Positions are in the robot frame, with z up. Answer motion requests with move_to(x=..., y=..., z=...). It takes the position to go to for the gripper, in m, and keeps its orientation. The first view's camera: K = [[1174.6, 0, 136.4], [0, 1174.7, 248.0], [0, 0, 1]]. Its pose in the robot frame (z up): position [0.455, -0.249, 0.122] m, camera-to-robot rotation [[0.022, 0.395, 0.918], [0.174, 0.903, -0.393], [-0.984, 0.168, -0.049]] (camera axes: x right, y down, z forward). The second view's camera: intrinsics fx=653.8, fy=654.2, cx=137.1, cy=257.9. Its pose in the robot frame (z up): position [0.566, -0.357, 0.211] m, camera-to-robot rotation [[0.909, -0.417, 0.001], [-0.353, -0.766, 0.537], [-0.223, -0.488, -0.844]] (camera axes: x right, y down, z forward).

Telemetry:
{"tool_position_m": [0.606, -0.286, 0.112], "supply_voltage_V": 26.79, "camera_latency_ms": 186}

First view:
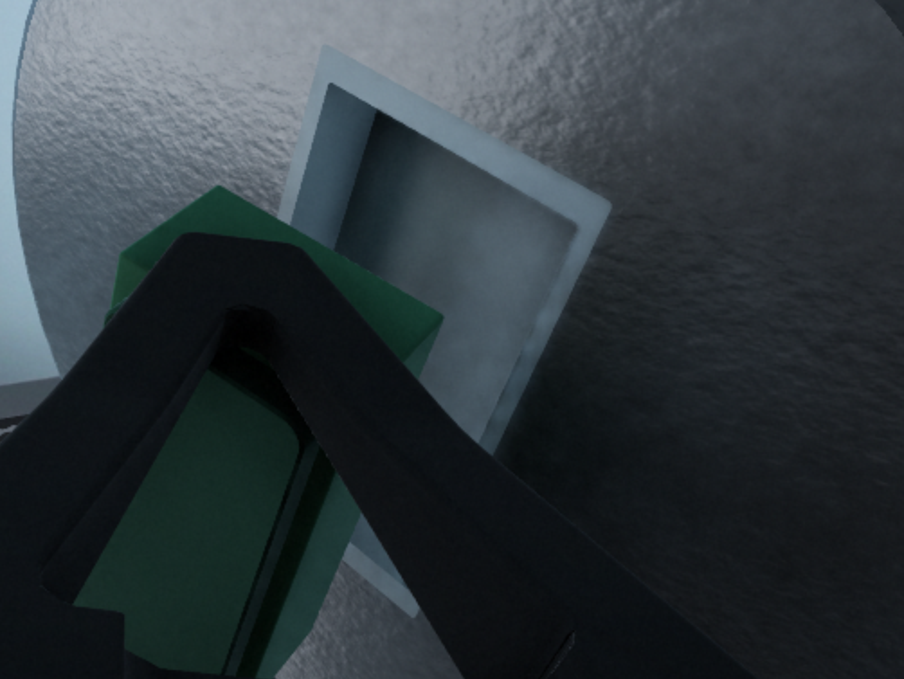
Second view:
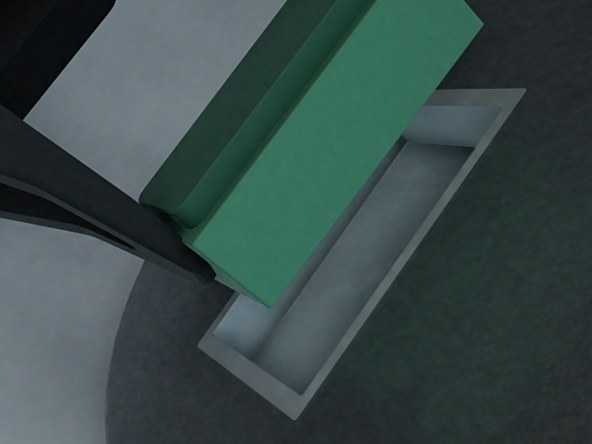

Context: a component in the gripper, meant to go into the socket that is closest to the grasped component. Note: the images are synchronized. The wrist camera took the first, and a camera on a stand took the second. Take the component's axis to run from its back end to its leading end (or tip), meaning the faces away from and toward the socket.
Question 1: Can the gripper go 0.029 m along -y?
move_to(x=0.606, y=-0.315, z=0.112)
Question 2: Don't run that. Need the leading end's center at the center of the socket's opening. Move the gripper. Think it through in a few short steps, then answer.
Now at [0.606, -0.286, 0.112]
Move by [-0.001, -0.007, -0.016]
x: 0.606 - 0.001 = 0.605
y: -0.286 - 0.007 = -0.293
z: 0.112 - 0.016 = 0.096
Final answer: move_to(x=0.605, y=-0.293, z=0.096)
